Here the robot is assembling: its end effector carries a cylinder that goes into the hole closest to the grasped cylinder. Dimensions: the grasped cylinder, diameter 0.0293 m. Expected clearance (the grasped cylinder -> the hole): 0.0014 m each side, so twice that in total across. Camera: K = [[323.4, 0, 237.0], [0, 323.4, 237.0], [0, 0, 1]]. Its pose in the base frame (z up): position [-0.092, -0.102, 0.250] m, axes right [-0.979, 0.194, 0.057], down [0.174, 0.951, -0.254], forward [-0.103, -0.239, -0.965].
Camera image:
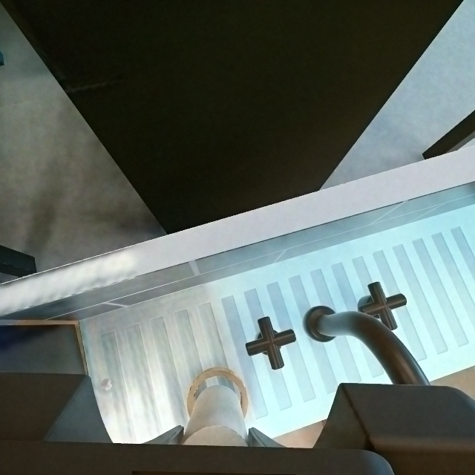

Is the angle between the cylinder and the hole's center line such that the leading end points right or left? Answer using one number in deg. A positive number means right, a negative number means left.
1

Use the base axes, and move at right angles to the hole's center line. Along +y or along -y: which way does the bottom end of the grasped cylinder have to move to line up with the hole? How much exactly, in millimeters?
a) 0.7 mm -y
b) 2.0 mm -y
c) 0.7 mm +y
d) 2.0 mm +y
b

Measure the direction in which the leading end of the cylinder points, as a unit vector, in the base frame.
[-0.01, 0.01, -1.00]

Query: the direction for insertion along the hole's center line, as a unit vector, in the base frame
[0.00, 0.00, -1.00]

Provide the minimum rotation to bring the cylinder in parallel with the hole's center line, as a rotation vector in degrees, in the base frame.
[-1, -1, 0]

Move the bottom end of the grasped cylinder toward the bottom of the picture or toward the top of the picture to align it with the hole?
up

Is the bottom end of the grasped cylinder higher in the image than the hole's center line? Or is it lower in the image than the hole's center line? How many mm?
2.0 mm lower

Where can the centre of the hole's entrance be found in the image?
[217, 402]

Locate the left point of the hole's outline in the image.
[192, 402]

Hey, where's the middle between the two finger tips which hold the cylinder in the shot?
[213, 435]

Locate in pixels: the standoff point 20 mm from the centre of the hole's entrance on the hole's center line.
[217, 410]

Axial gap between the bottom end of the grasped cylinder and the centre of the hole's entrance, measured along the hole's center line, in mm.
Unclear when looking along the axis: about 0 to 16 mm. A look from the side would settle it.

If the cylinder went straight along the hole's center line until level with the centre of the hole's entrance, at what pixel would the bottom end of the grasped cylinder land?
[217, 405]

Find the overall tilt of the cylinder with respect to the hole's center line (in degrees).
1
